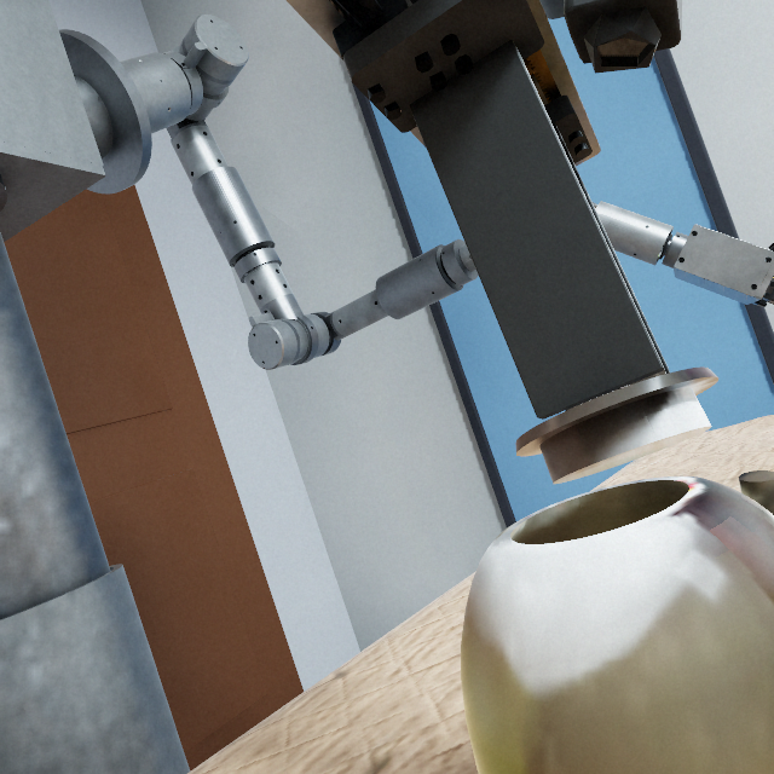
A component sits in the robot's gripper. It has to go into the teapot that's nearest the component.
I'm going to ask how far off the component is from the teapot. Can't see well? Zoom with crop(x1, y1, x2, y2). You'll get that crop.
crop(374, 260, 774, 660)
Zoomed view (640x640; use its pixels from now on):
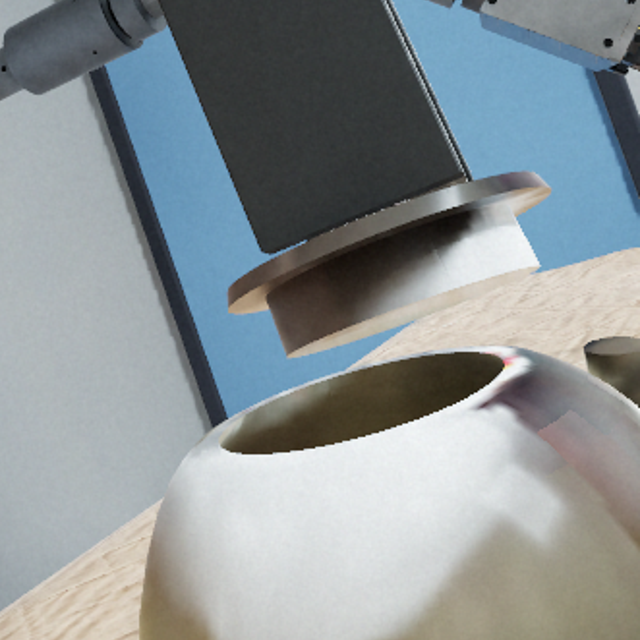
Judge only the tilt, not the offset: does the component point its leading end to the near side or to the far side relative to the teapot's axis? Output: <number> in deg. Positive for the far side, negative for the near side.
-13
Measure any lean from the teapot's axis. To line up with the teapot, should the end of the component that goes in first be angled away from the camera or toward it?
away
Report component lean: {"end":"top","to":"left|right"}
{"end":"top","to":"left"}
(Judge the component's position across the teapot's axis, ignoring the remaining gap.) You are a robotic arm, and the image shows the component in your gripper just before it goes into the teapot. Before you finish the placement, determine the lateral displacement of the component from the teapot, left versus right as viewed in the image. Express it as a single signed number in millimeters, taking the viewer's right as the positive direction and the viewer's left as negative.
+10.6 mm
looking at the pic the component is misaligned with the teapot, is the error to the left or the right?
to the right
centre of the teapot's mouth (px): [356, 400]
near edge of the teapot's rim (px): [363, 437]
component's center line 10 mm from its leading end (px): [380, 246]
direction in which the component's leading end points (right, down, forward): [0.31, 0.91, -0.27]
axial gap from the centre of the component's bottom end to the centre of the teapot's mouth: 9.0 mm
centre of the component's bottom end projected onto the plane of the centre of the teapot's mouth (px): [431, 376]
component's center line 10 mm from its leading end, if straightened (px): [385, 245]
